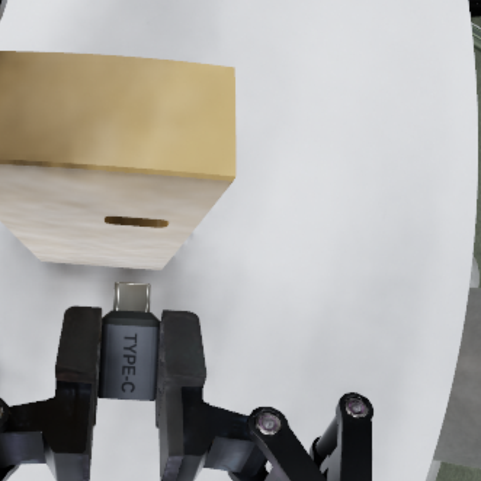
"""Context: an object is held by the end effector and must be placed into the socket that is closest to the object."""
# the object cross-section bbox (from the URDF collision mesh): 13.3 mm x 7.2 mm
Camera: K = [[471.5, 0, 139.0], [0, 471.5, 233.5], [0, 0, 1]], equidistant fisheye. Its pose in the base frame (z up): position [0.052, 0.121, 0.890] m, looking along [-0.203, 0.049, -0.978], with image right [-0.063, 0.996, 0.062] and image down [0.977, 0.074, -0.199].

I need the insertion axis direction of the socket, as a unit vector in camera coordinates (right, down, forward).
[0.06, -0.98, 0.20]
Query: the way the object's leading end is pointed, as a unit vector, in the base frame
[-1.00, -0.01, -0.05]
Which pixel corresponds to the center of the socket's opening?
x=136, y=222
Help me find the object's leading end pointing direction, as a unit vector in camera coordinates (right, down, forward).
[0.05, -0.97, 0.25]
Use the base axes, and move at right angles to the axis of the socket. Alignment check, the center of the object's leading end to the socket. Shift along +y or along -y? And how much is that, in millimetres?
0.2 mm -y
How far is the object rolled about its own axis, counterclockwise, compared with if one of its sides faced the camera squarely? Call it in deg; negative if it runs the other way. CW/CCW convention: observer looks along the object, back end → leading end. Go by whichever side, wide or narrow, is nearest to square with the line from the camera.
-2
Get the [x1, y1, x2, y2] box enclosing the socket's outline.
[104, 215, 170, 228]
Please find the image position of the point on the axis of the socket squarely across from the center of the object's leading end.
x=132, y=282
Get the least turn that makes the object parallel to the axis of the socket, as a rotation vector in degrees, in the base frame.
[0, 3, -1]
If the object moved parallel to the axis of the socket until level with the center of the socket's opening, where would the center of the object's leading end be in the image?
x=136, y=224
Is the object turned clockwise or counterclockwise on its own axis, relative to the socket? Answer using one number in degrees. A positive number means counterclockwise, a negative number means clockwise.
0
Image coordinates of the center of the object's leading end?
x=132, y=283
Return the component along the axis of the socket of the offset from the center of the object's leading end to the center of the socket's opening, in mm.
13.6
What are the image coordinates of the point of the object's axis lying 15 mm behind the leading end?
x=129, y=349
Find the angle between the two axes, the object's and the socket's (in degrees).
3
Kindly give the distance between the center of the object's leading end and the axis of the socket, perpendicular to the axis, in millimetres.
2.2
